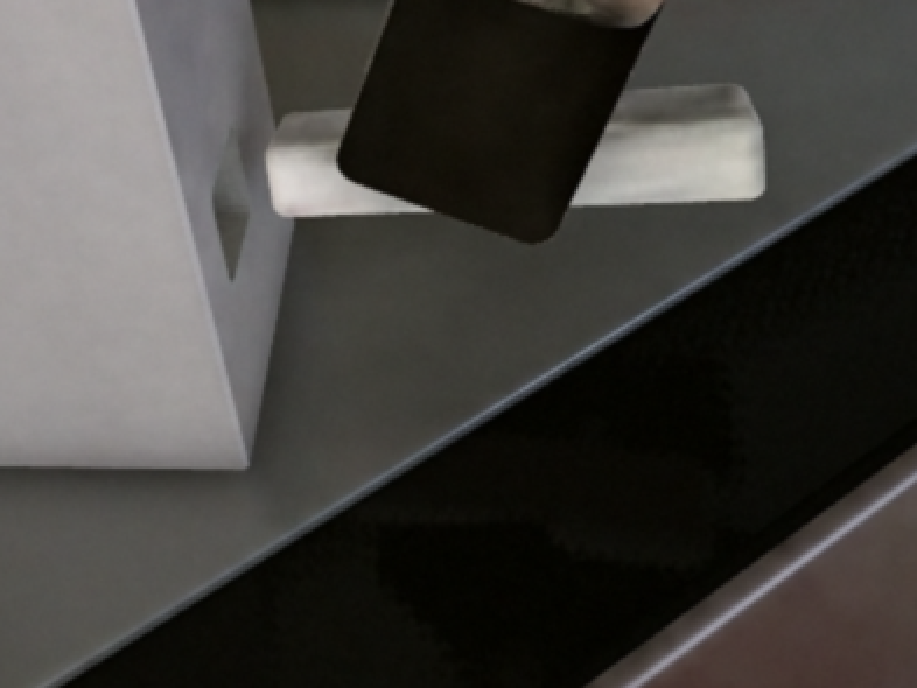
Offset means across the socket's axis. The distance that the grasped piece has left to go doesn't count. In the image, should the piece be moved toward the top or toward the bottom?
Bottom
